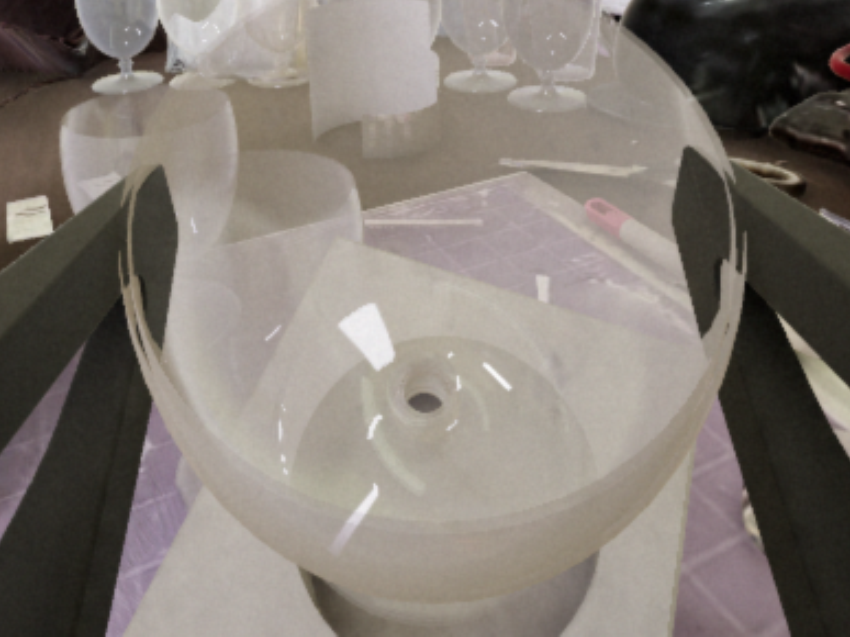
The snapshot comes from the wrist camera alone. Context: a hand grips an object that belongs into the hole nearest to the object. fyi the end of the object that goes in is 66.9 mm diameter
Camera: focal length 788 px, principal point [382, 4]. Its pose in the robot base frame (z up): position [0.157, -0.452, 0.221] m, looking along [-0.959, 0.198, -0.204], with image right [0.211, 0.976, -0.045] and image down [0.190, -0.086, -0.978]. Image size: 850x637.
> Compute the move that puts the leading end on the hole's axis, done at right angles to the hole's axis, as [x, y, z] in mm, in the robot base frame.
[6.6, 1.2, -3.0]
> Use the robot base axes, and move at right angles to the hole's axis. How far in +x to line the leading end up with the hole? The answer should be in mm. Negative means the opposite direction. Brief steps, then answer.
Move right ≈ 1.9 mm, along [0.16, 0.98, 0.10]
Move away from the camera ≈ -7.1 mm, along [-0.89, 0.09, 0.45]
x: 1.9 × 0.16 + -7.1 × -0.89 = 6.6 mm
=> 6.6
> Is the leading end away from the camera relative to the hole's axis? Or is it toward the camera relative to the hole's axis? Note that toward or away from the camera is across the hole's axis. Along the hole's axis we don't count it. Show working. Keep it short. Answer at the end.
Leading end at [424, 430], hole at [442, 484]
Gap along the axis ≈ 11.3 mm
Pushed straight in, it lands at [428, 452]
Its miss has a component of 34.7 px away from the camera
Scale that way ≈ 4.91 px/mm
Offset = 34.7 / 4.91 = 7.1 mm
=> Away
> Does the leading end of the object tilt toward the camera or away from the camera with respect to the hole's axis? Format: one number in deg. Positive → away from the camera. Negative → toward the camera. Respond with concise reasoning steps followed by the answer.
Leading end at [424, 430]
50 mm back along its center line: [425, 346]
If it were straight, that would be at [404, 309]
The difference has a component of 38.6 px toward the camera
At about 5.48 px/mm, that's 38.6 / 5.48 = 7.0 mm
Its tail end leans asin(7.0 / 50) = 8° that way, so its leading end points away from the camera
=> 8
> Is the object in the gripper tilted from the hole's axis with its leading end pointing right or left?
Left
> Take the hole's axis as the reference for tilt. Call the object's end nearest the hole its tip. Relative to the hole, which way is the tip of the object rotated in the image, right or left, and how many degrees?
Left, 3 degrees
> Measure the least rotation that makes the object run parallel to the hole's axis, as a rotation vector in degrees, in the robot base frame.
[1, -8, -2]
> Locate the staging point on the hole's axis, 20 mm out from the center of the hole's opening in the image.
[436, 446]
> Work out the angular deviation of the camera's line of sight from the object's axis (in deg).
15°
